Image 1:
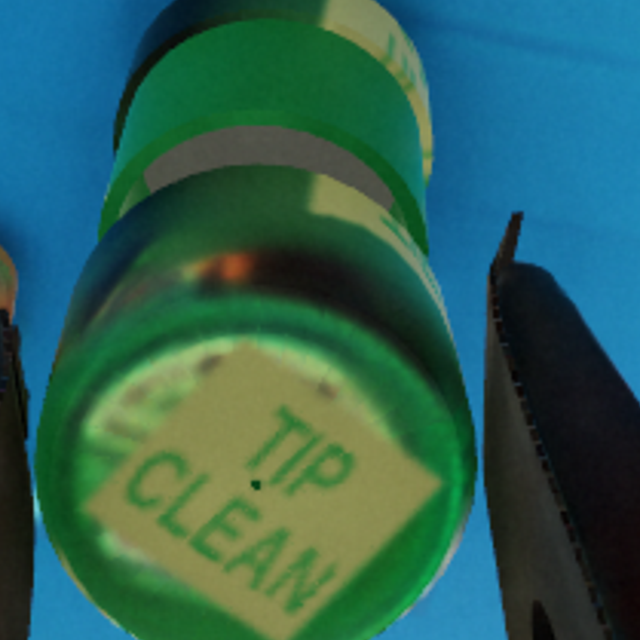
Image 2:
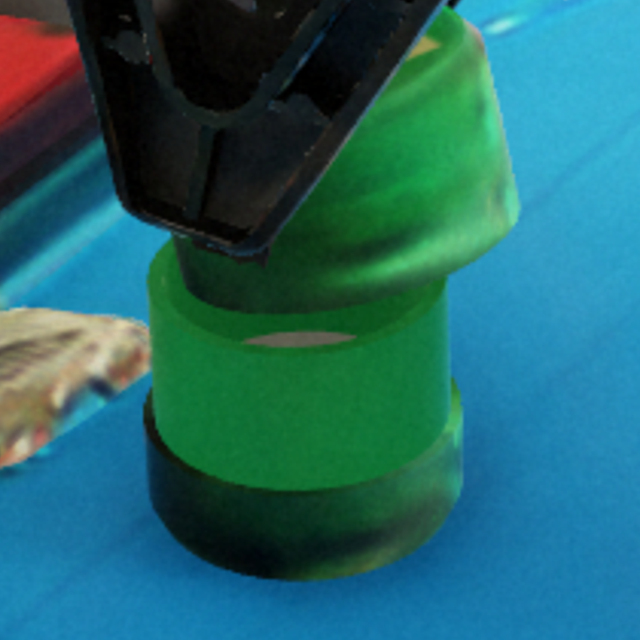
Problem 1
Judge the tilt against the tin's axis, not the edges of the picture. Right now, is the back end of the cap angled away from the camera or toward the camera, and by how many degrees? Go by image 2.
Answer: Away from the camera, 9 degrees
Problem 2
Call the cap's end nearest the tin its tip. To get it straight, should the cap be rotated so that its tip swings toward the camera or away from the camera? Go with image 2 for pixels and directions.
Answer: Away from the camera
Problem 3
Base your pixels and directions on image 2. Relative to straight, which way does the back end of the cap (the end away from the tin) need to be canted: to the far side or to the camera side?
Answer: Camera side
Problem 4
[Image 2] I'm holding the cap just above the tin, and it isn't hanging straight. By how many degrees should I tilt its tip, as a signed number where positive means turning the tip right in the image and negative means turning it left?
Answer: -10°
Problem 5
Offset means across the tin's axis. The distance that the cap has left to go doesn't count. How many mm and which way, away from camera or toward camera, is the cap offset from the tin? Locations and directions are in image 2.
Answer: 2.2 mm toward the camera.
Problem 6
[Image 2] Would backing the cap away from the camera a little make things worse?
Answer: No
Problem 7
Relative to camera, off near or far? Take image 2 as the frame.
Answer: Near
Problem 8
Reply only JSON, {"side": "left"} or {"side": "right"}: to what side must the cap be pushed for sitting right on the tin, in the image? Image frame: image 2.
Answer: {"side": "left"}
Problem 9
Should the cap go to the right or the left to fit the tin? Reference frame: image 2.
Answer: It should go to the left.
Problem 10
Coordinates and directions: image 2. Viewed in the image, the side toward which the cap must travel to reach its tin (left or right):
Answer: Left
